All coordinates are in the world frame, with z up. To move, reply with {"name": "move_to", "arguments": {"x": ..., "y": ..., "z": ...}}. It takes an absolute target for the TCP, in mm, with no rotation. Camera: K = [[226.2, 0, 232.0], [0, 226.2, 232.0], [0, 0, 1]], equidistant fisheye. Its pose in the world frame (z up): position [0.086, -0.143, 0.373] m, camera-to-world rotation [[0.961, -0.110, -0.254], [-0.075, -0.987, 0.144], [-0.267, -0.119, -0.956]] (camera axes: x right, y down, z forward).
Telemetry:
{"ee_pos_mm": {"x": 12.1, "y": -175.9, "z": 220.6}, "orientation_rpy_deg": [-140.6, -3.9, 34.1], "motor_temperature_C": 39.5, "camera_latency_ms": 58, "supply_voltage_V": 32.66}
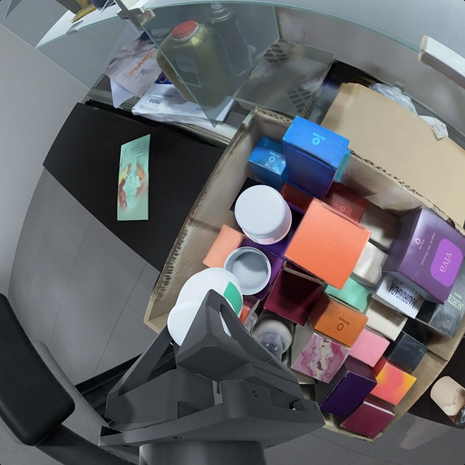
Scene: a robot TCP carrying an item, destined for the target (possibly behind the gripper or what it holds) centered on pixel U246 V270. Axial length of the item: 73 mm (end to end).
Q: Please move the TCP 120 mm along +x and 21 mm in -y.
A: {"name": "move_to", "arguments": {"x": 132.1, "y": -196.9, "z": 220.6}}
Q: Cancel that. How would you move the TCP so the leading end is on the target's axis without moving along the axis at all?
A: {"name": "move_to", "arguments": {"x": 34.8, "y": -161.1, "z": 220.6}}
